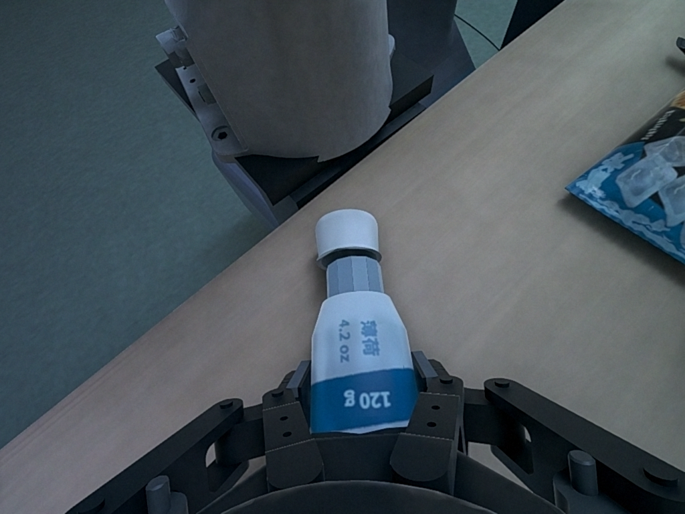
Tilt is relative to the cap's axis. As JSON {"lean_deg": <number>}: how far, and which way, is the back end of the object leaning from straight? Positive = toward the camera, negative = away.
{"lean_deg": 6.3}
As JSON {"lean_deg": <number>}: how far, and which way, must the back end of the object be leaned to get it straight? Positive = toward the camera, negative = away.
{"lean_deg": -6.3}
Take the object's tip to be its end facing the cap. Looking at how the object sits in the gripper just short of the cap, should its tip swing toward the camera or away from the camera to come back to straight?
Its tip should swing 6.3° toward the camera.
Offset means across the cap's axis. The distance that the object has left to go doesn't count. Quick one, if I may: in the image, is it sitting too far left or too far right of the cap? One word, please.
right
